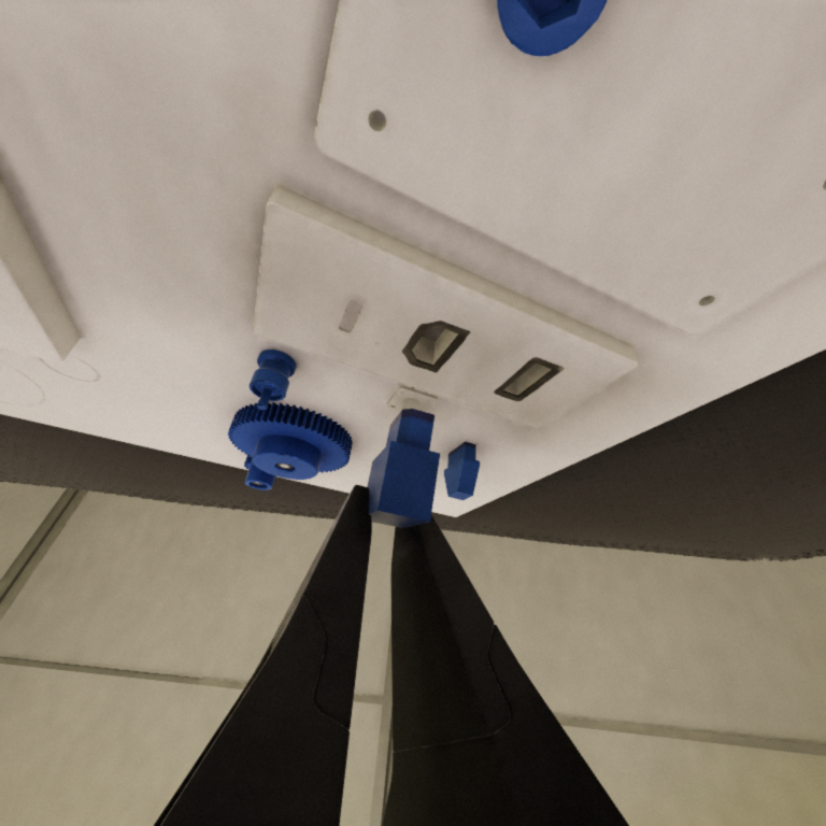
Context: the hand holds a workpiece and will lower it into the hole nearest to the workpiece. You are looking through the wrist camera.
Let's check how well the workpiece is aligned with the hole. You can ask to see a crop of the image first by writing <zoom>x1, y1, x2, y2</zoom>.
<zoom>210, 190, 590, 570</zoom>
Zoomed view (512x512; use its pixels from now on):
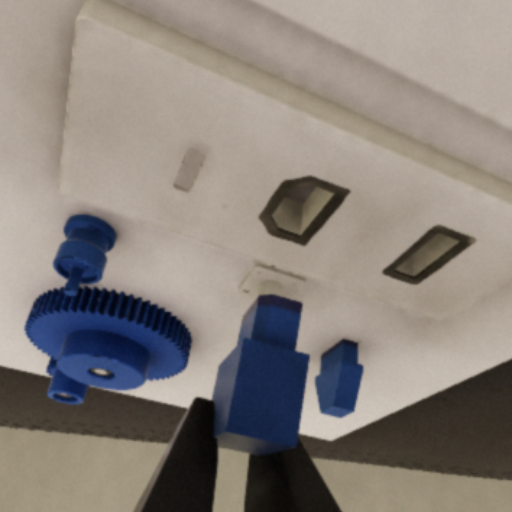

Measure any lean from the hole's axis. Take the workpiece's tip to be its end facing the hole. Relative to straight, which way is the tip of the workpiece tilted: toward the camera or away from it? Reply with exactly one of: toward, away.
toward

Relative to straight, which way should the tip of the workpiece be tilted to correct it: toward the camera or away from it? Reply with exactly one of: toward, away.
away

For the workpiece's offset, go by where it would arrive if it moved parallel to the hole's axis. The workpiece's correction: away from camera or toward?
Away from the camera.

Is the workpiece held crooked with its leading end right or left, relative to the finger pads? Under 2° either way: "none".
none

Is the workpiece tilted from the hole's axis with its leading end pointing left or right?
Right
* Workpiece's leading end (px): (269, 311)
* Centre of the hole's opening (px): (299, 210)
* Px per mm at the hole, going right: 4.2
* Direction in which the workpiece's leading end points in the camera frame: [0.17, -0.90, 0.40]
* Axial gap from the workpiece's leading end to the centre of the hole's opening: 0.0321 m
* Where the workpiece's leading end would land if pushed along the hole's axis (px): (283, 190)
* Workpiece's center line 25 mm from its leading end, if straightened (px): (255, 437)
